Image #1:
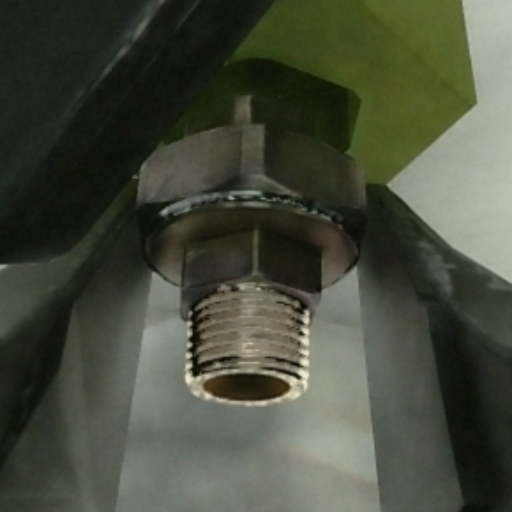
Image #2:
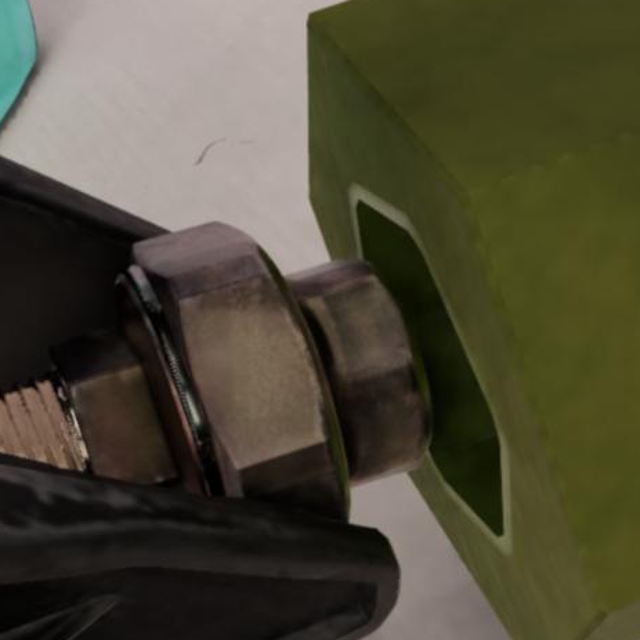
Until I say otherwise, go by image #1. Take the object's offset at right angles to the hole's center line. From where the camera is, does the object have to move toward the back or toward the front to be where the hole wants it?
back
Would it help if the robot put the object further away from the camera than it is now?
Yes
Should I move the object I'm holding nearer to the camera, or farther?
I should move it farther.
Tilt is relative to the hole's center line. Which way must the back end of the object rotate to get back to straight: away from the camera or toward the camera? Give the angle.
Away from the camera, 6°
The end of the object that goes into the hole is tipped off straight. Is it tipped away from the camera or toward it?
away
